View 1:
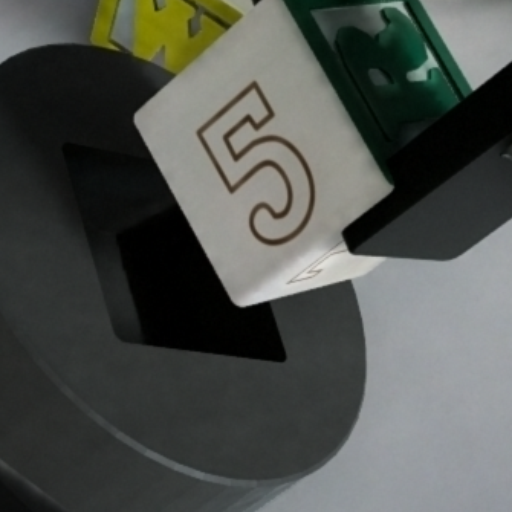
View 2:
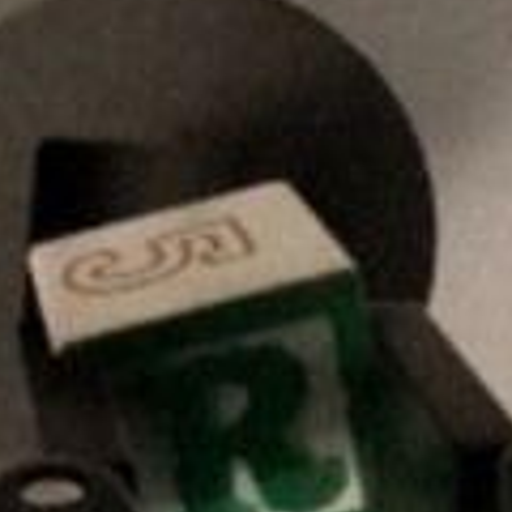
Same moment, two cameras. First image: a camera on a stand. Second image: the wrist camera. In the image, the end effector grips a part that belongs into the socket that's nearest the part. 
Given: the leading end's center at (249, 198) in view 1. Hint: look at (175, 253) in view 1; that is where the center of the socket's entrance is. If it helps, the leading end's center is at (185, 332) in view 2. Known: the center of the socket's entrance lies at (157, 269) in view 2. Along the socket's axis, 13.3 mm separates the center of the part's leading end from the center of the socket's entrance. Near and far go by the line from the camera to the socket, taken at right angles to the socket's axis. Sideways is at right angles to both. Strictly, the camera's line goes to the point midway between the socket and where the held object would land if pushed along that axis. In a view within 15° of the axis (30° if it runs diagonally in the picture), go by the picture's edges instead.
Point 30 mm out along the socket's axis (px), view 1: (314, 136)
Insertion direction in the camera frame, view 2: [-0.06, -0.28, 0.96]
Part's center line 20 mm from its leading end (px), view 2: (215, 401)
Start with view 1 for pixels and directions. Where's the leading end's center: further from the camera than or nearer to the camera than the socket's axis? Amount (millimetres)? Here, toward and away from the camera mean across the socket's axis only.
3.3 mm further
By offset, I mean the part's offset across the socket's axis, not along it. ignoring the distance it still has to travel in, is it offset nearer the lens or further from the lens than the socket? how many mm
further from the lens, 3.3 mm
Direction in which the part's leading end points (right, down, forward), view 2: [-0.04, -0.28, 0.96]
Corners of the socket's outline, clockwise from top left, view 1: (59, 140), (227, 173), (289, 363), (116, 342)
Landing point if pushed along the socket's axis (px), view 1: (190, 248)
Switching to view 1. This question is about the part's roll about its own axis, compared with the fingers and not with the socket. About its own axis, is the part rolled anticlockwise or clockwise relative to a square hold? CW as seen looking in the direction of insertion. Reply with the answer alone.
Anticlockwise
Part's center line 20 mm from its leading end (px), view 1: (346, 121)
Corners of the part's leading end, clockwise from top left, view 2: (24, 245), (286, 176), (335, 413), (86, 480)
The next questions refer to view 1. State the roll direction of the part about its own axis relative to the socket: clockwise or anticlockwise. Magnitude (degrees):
18 degrees anticlockwise
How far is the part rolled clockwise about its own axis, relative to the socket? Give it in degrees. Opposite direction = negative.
-18
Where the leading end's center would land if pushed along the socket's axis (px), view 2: (165, 294)
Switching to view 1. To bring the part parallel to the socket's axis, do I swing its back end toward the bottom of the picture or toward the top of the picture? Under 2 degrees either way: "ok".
ok
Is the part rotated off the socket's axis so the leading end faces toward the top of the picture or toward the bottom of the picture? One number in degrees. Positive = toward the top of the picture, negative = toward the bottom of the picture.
1
